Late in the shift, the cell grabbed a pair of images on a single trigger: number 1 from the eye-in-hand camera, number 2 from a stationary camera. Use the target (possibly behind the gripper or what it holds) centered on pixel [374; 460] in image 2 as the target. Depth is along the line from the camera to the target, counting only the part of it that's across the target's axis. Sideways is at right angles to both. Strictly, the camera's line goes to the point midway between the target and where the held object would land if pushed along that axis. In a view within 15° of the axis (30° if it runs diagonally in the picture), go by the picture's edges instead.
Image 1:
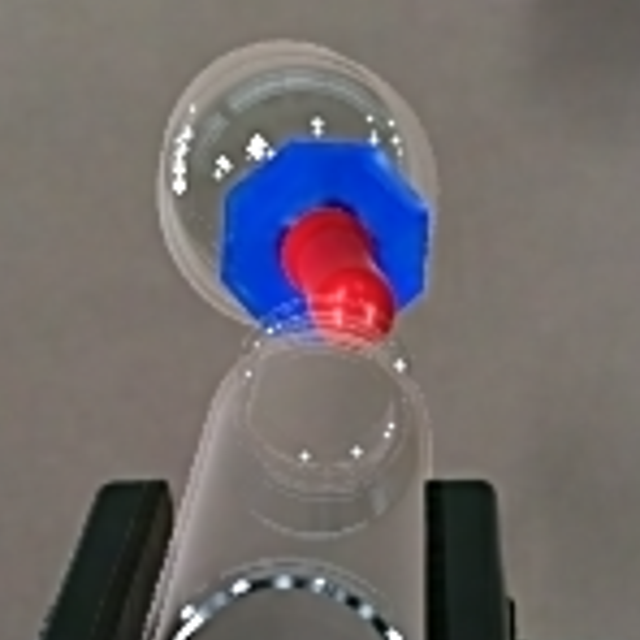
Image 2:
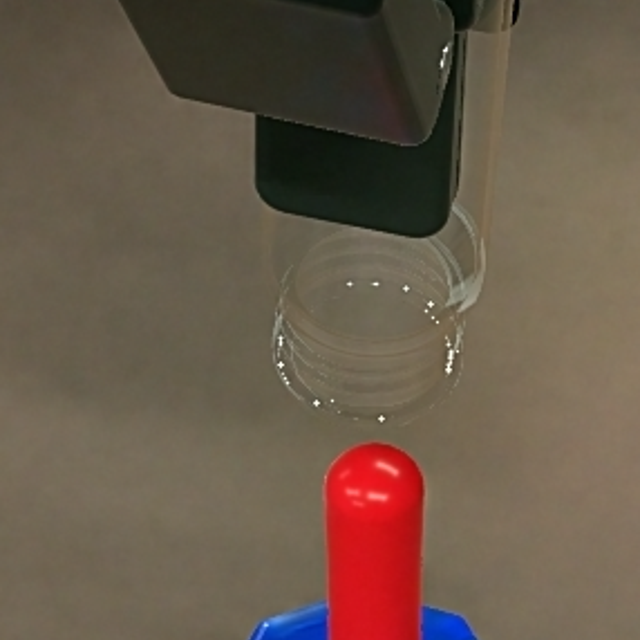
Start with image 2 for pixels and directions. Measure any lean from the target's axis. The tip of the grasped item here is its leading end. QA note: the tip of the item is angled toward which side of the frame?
Left
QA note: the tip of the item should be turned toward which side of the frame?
Right
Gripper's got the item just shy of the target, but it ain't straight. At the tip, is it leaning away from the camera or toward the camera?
Away
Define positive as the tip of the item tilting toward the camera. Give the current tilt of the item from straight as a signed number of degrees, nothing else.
-9.8
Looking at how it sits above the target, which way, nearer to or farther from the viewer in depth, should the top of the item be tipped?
Away from the viewer
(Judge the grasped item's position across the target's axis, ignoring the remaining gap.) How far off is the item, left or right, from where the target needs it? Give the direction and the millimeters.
0.8 mm left
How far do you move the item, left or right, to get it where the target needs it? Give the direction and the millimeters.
0.8 mm right
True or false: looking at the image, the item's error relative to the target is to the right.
False
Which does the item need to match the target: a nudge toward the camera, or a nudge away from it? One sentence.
It needs a nudge away from the camera.
